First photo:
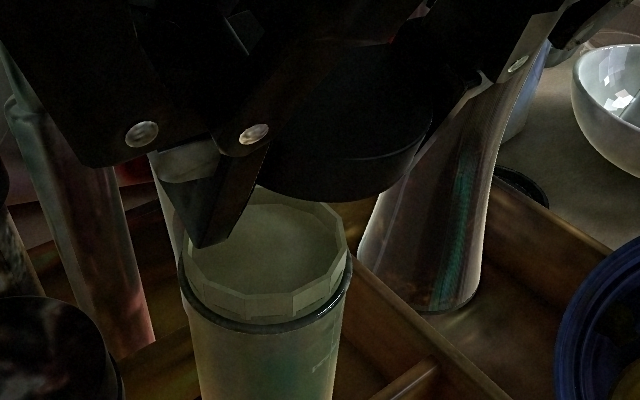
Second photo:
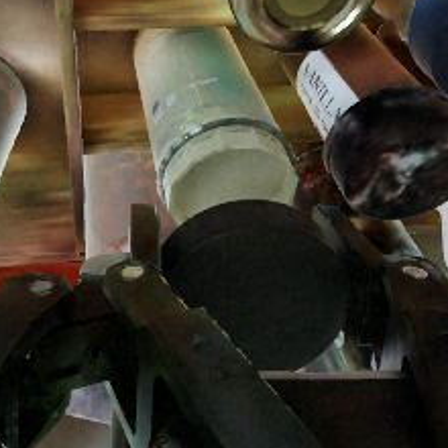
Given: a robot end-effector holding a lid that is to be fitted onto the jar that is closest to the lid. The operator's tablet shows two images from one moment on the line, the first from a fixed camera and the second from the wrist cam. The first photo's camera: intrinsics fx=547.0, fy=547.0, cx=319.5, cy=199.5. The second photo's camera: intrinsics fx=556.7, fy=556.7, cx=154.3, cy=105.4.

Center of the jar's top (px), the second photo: [233, 195]
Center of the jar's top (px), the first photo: [265, 235]
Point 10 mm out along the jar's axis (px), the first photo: [265, 207]
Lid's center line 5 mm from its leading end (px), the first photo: [313, 99]
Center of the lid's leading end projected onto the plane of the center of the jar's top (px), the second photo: [212, 182]
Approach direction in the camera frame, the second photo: [-0.13, -0.57, 0.81]
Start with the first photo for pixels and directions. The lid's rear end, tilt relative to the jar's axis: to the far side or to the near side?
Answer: Near side
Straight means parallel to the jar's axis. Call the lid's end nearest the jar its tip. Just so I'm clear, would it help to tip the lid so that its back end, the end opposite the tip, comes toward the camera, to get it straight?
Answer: No
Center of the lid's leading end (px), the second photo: [243, 279]
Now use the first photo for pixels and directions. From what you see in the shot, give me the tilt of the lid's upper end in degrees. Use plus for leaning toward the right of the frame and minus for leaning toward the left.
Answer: 11.2°
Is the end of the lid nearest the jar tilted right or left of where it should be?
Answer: left
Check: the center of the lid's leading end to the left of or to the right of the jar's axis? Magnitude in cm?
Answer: Right, 0.99 cm
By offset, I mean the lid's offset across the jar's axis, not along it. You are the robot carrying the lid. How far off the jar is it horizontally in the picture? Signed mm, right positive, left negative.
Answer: +9.9 mm
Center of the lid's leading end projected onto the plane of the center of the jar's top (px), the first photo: [302, 237]
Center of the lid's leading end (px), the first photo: [308, 116]
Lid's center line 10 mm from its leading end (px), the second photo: [251, 305]
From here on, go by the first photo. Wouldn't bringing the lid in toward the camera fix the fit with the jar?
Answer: No
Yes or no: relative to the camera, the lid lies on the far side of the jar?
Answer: No
